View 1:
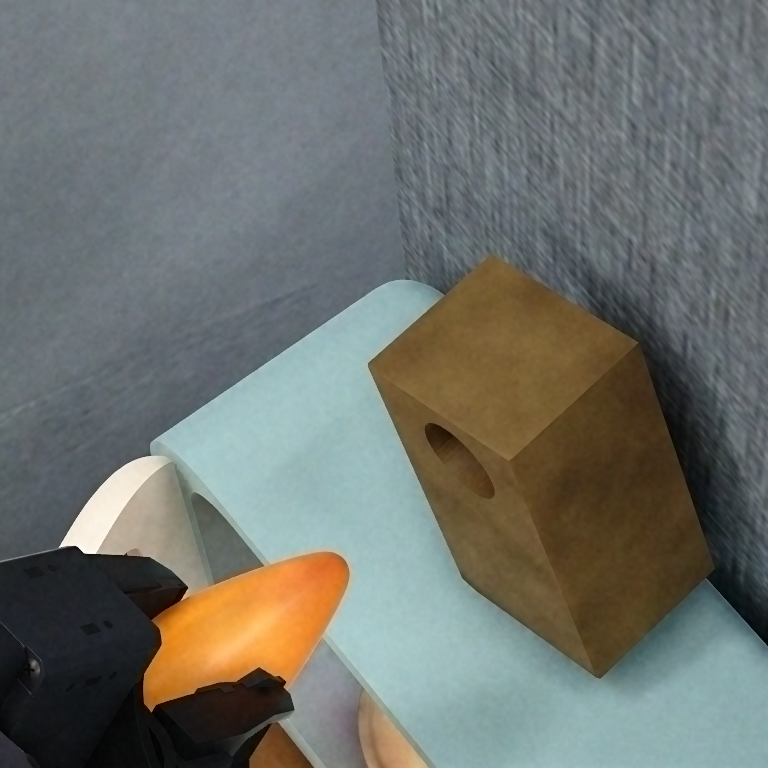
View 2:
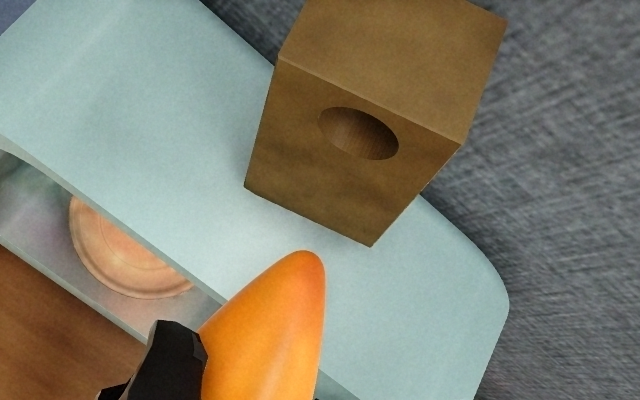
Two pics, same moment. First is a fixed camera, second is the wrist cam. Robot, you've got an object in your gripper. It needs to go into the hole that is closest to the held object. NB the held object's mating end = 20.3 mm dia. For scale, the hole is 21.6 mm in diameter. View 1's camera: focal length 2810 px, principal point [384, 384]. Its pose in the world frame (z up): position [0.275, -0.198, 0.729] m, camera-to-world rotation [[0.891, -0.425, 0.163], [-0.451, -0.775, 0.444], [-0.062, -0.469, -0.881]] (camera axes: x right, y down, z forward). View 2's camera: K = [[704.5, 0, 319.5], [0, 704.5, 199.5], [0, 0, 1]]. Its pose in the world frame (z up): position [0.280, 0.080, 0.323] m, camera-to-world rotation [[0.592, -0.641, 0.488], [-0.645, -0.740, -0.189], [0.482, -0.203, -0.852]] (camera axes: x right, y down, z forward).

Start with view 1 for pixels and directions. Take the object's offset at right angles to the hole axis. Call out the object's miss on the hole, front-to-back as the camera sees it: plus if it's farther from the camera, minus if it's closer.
-3.3 mm
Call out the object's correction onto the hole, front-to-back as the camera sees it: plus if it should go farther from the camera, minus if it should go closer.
+3.3 mm
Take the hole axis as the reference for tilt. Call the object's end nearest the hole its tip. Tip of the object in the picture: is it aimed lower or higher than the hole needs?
lower
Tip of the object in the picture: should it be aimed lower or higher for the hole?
higher
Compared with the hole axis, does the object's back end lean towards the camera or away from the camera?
away
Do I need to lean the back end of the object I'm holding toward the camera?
Yes.
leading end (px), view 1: [344, 559]
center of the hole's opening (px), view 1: [459, 461]
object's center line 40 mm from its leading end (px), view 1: [199, 678]
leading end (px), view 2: [312, 253]
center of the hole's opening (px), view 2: [357, 134]
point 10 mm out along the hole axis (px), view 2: [343, 167]
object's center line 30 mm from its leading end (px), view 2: [248, 373]
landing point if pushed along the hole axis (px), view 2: [365, 131]
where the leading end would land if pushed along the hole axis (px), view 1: [460, 455]
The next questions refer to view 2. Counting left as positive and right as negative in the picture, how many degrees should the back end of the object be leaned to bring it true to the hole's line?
-4°
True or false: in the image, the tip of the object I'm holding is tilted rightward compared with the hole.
True
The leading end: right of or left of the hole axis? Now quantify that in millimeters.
right, 1.6 mm
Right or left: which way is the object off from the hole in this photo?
It's off to the right.
